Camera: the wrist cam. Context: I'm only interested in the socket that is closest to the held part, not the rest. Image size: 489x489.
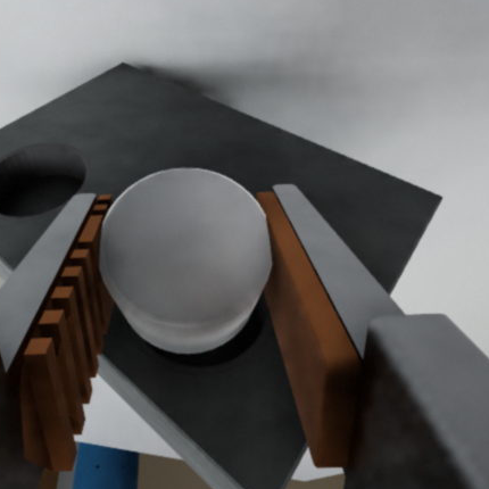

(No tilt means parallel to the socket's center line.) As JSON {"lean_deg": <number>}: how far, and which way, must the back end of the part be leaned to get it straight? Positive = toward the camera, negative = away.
{"lean_deg": -14}
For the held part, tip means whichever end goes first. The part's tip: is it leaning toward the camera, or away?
away
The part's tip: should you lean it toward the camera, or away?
toward
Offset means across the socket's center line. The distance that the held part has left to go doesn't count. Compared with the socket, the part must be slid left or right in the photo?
Right
